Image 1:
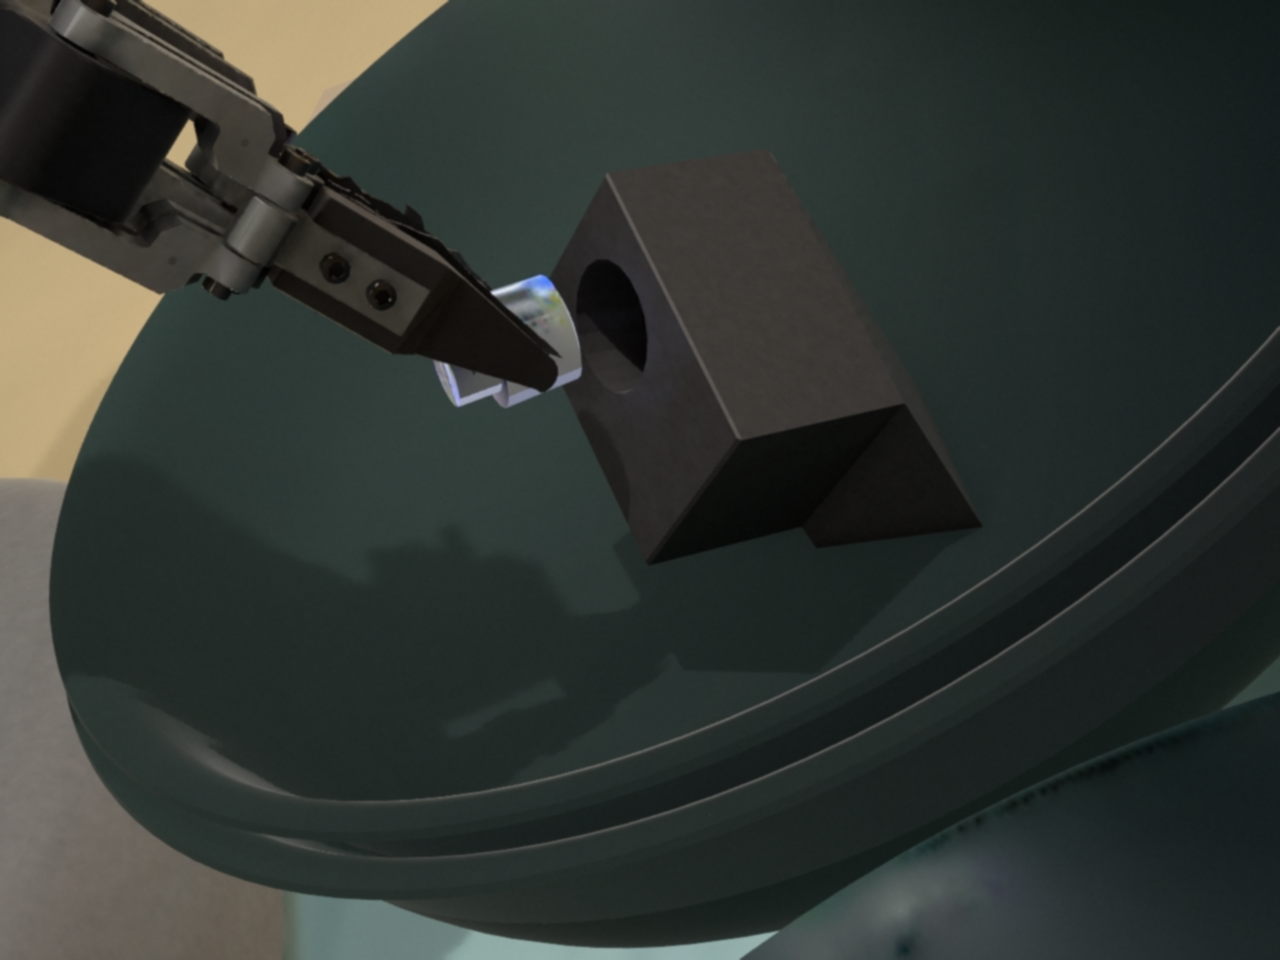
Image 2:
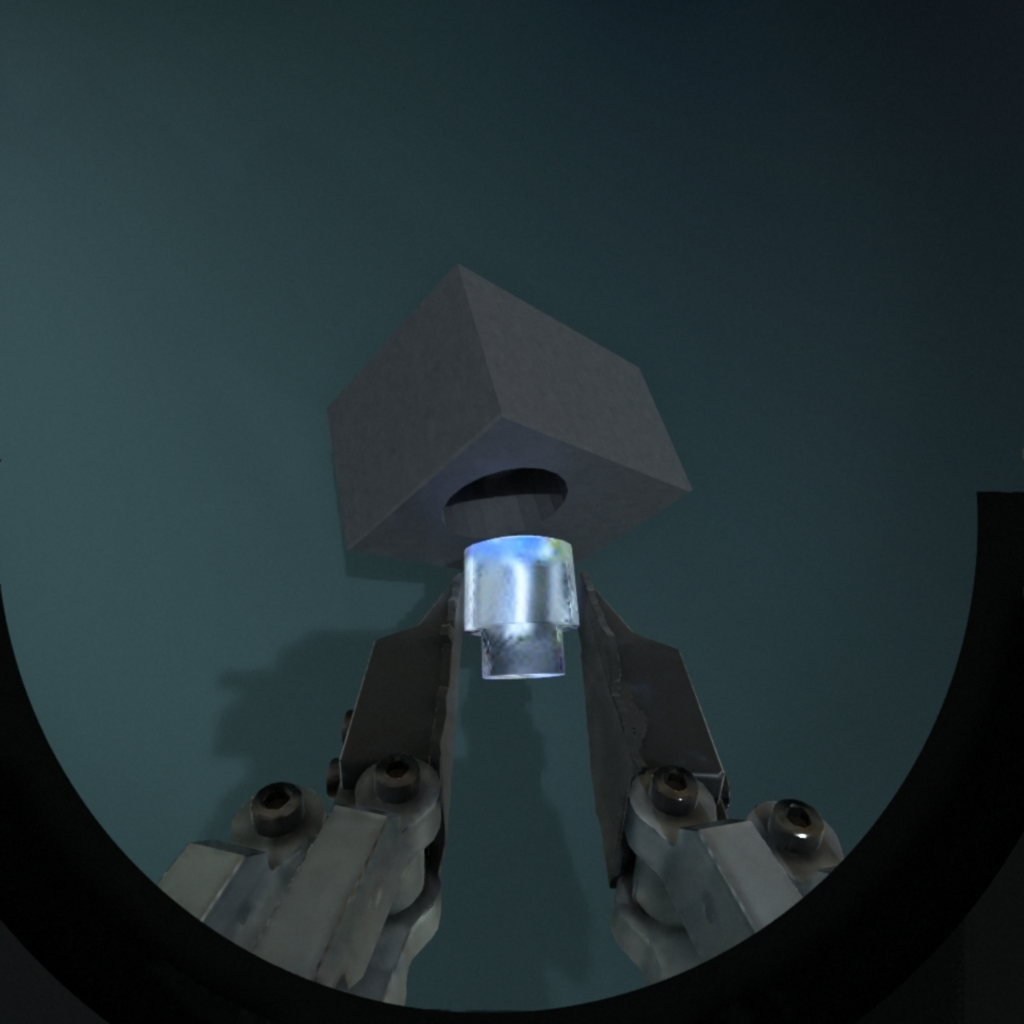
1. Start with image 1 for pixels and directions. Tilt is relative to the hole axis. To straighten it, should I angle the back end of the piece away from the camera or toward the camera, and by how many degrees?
Toward the camera, 14 degrees
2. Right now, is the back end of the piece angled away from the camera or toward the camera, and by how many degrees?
Away from the camera, 14 degrees
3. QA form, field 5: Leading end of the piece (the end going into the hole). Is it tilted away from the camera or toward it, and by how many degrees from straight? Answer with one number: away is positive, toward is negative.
-14°
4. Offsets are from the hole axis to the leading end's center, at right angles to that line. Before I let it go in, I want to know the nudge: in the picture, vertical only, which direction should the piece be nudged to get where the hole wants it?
Down
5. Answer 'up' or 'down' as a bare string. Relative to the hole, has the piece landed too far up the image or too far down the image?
up
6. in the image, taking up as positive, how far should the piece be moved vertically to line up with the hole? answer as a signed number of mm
-2 mm
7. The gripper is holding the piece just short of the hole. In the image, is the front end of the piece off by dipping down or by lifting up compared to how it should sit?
up
